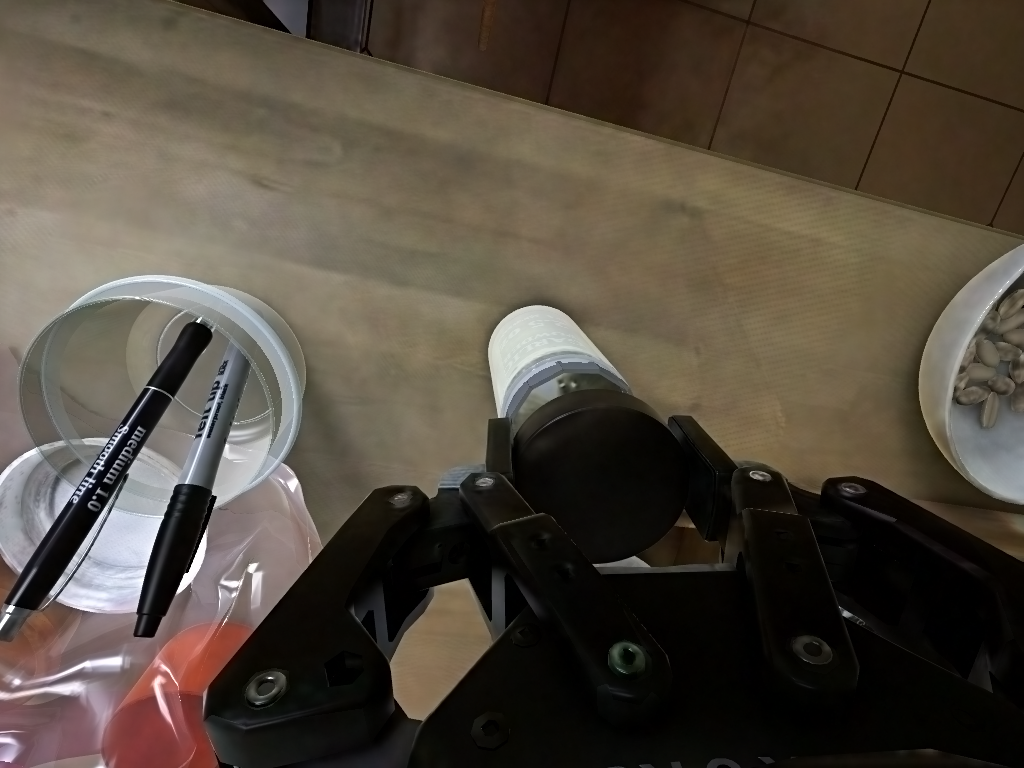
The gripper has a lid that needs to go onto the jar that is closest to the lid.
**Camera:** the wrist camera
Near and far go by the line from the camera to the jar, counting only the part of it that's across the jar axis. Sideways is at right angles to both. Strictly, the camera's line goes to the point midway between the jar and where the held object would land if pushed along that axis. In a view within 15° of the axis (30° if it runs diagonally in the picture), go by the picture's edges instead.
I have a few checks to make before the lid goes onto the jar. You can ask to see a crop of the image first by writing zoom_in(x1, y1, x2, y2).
zoom_in(420, 300, 710, 590)
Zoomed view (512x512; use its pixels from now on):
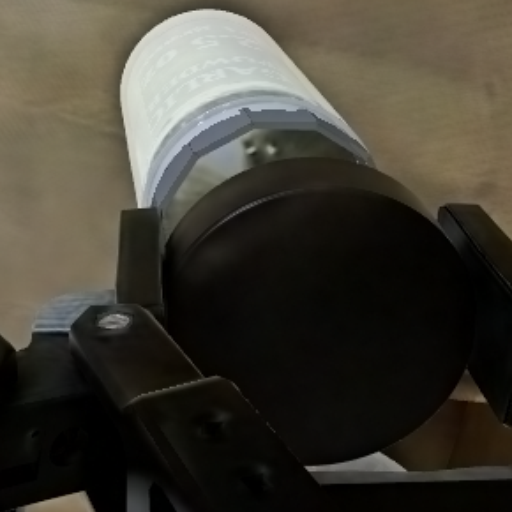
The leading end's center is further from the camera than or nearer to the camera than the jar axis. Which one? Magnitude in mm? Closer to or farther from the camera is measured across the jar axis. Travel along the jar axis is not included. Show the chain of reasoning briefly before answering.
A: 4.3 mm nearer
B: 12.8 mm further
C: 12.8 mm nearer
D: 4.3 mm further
Leading end at [303, 294], jar at [276, 237]
Gap along the axis ≈ 15.6 mm
Pushed straight on, it lands at [283, 257]
Its miss has a component of 20.6 px further from the camera
Scale that way ≈ 4.79 px/mm
Offset = 20.6 / 4.79 = 4.3 mm
=> D
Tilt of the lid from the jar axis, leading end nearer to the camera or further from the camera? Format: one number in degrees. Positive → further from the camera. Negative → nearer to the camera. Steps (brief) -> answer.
Leading end at [303, 294]
10 mm back along its center line: [315, 324]
If it were straight, that would be at [319, 322]
The difference has a component of 0.2 px further from the camera
At about 5.36 px/mm, that's 0.2 / 5.36 = 0.0 mm
Its rear end leans asin(0.0 / 10) = 0° that way
=> 0
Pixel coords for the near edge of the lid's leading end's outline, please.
[235, 171]
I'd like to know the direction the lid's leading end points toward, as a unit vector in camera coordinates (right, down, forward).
[-0.04, -0.34, 0.94]
